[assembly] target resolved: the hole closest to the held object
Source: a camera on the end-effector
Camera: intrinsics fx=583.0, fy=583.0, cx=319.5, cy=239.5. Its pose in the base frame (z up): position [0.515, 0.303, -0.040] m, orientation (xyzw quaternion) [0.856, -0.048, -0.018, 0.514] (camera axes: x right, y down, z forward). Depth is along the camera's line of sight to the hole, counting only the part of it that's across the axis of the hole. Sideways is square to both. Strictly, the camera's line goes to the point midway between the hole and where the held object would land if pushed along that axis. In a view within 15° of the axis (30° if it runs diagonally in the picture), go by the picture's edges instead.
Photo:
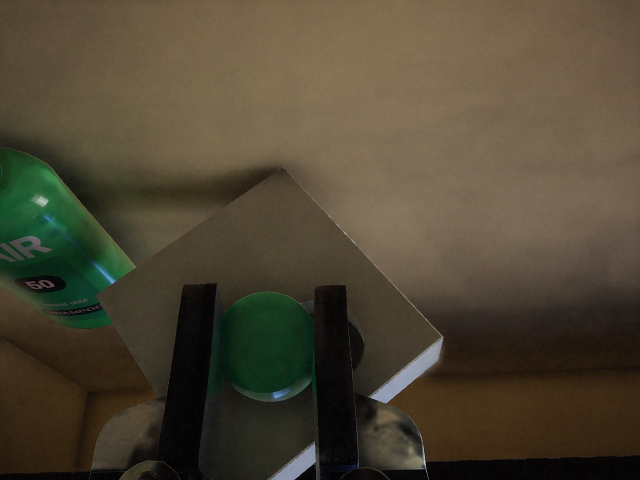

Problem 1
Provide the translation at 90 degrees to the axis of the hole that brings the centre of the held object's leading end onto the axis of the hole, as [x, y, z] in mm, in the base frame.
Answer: [9.6, 0.0, -5.5]
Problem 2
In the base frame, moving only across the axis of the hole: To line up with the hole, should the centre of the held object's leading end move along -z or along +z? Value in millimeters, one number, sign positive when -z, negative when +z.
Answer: +5.5
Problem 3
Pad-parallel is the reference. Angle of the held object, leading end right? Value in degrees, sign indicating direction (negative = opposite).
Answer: +3
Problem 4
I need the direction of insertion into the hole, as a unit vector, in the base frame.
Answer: [0.00, -1.00, 0.00]
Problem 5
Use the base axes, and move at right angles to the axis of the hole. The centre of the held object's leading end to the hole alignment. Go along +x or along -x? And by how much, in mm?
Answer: 9.6 mm +x
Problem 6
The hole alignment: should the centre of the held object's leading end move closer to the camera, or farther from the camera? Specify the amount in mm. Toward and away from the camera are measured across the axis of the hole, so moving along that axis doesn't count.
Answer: 1.2 mm farther
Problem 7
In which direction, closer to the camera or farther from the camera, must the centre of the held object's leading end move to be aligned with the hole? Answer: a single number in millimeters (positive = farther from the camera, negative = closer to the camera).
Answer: +1.2
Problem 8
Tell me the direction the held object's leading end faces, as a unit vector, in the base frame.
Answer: [-0.08, -0.99, -0.13]
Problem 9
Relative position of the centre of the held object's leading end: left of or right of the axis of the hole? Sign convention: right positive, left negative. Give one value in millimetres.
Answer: -11.0
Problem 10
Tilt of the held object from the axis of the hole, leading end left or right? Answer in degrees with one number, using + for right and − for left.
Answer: -1
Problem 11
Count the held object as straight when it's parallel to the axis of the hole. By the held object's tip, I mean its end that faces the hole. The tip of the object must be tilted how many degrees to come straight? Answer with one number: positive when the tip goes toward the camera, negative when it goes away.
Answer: +9°
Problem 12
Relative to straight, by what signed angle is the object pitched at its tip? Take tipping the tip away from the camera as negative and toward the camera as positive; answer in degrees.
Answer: -9°
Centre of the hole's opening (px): [316, 342]
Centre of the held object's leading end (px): [271, 351]
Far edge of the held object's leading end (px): [252, 307]
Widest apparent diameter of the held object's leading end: 100 px
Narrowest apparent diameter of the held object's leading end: 96 px
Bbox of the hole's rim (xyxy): [271, 299, 363, 389]
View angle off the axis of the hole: 19°
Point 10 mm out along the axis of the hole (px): [312, 329]
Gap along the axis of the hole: 11.6 mm
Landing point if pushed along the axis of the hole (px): [279, 365]
